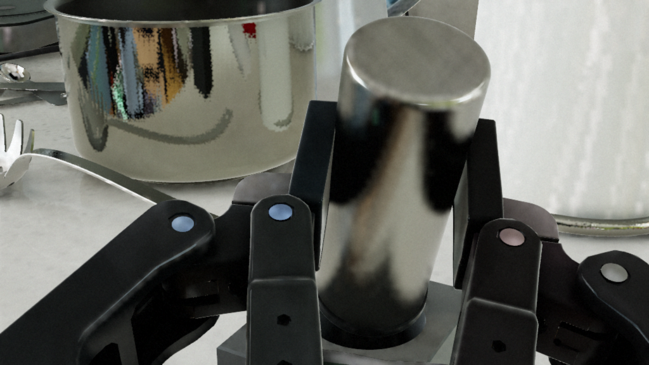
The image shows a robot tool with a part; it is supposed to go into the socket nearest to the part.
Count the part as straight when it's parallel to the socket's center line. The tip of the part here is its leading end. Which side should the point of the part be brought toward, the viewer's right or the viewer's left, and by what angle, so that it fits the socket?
The viewer's right, 7°

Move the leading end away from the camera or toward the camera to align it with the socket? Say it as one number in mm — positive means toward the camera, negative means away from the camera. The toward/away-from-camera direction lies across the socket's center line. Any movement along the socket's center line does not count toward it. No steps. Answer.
2.4

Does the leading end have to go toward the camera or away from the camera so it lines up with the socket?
Toward

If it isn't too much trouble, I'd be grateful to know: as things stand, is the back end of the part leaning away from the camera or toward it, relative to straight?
Toward
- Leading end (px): [368, 288]
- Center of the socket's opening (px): [366, 316]
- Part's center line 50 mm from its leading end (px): [395, 162]
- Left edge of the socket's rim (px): [307, 314]
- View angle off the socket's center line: 58°
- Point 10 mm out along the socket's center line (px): [367, 285]
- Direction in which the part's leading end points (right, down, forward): [-0.09, 0.70, 0.71]
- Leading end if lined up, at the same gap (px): [367, 293]
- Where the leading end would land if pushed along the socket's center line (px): [368, 311]
